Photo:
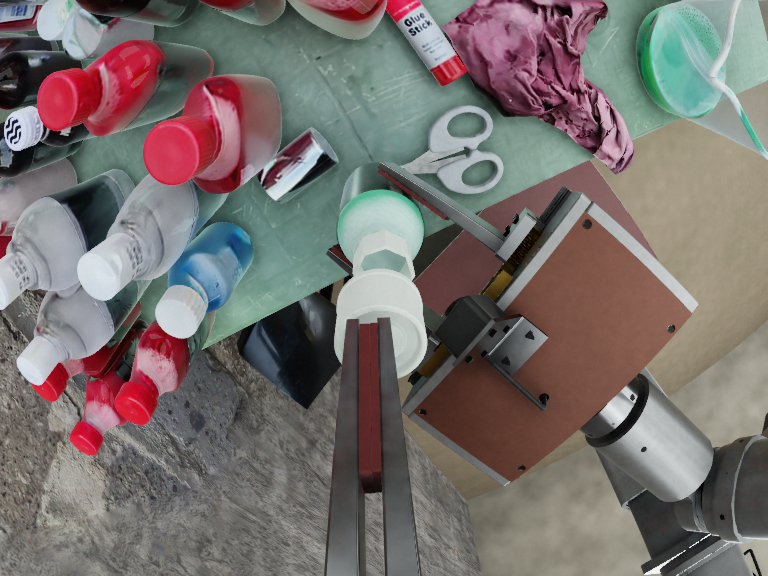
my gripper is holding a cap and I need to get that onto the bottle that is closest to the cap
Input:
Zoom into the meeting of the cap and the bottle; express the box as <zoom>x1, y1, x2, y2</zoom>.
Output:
<zoom>320, 220, 460, 360</zoom>
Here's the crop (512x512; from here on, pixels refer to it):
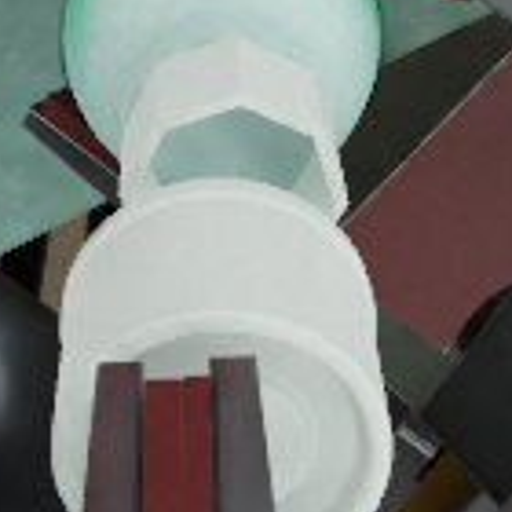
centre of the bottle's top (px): (234, 198)
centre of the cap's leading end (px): (217, 314)
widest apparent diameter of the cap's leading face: 308 px
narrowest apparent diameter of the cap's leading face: 268 px
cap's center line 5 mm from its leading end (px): (218, 339)
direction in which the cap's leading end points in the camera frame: [-0.02, -0.45, 0.89]
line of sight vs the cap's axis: 29 deg
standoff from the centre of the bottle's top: 2.07 cm
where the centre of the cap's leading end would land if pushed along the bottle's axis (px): (212, 214)
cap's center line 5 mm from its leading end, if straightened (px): (219, 342)
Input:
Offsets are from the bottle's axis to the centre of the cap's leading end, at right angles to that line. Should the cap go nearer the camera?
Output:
Yes
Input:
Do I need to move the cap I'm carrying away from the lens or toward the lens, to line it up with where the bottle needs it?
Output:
I need to move it toward the lens.
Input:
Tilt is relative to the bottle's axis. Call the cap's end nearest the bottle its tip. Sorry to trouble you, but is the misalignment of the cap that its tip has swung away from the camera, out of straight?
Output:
Yes
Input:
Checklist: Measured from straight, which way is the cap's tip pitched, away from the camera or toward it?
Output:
The tip is pitched 4° away from the camera.
